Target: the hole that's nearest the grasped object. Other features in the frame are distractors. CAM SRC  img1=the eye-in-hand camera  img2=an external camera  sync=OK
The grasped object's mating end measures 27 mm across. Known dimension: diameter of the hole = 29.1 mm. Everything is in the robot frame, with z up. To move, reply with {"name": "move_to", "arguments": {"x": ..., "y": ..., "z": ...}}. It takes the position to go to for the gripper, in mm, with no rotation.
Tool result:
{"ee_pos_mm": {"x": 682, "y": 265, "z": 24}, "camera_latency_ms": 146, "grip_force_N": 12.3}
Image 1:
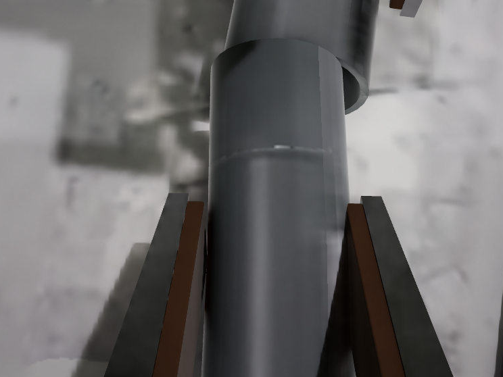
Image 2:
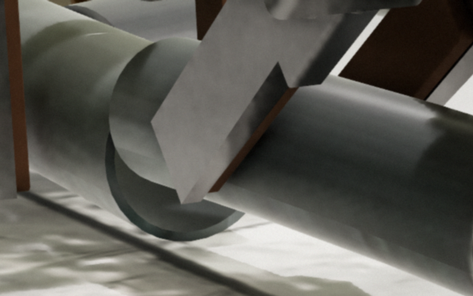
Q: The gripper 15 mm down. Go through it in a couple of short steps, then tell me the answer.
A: Now at {"x": 682, "y": 265, "z": 24}
Move by {"x": 0, "y": 0, "z": -15}
x: 682 + 0 = 682
y: 265 + 0 = 265
z: 24 - 15 = 9
Answer: {"name": "move_to", "arguments": {"x": 682, "y": 265, "z": 9}}
